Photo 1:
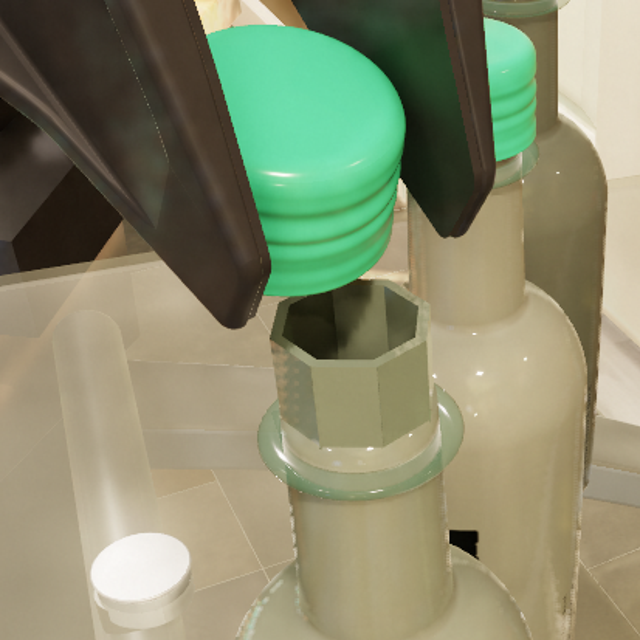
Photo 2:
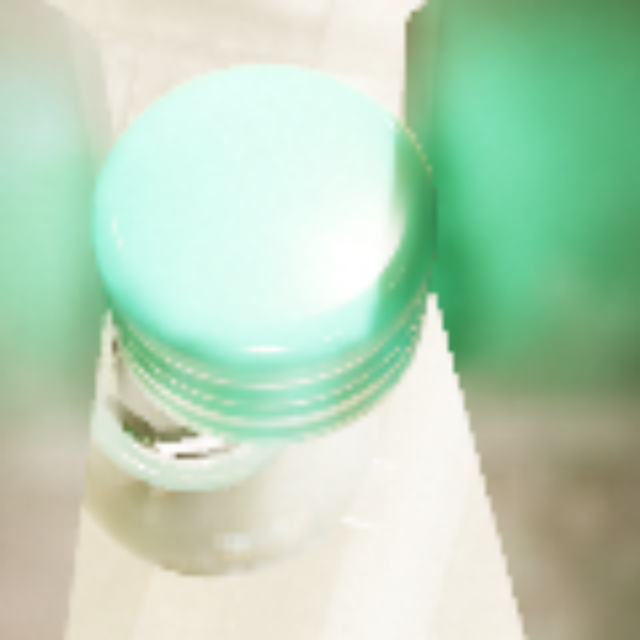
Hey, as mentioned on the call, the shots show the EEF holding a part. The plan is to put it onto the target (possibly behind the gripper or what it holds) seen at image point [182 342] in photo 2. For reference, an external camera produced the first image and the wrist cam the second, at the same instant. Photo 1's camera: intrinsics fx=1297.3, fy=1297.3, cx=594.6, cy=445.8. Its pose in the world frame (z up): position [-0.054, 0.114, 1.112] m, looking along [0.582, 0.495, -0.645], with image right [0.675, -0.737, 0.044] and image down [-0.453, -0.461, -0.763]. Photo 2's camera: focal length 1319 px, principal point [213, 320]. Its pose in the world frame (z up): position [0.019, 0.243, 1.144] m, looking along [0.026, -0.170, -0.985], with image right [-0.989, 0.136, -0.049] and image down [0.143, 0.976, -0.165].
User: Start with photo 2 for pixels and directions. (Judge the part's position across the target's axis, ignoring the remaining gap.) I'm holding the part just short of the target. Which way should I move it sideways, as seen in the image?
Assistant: Left.

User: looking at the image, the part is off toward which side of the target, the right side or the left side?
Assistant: the right side

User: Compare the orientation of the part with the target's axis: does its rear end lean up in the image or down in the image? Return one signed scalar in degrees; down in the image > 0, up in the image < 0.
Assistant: -16

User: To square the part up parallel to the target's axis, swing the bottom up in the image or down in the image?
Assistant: up

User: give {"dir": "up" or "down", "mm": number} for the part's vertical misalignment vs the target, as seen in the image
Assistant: {"dir": "up", "mm": 0.6}

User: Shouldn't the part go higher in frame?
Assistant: No

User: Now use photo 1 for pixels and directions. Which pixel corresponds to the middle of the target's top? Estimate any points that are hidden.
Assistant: [351, 321]

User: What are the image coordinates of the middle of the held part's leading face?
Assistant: [276, 212]

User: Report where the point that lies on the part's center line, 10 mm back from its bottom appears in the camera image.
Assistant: [280, 143]

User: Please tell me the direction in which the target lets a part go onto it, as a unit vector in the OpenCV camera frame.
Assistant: [-0.04, 0.76, 0.65]

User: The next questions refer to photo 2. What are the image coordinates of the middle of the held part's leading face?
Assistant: [268, 300]

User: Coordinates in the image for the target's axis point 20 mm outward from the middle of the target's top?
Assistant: [164, 305]

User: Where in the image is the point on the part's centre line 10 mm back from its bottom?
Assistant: [265, 241]

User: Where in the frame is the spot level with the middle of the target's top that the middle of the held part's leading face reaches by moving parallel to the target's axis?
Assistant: [269, 335]

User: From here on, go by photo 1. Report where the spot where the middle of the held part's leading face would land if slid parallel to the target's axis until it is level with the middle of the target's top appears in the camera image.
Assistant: [293, 347]

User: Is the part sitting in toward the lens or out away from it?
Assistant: in

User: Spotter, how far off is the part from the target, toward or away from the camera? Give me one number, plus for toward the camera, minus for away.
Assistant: +4.4 mm
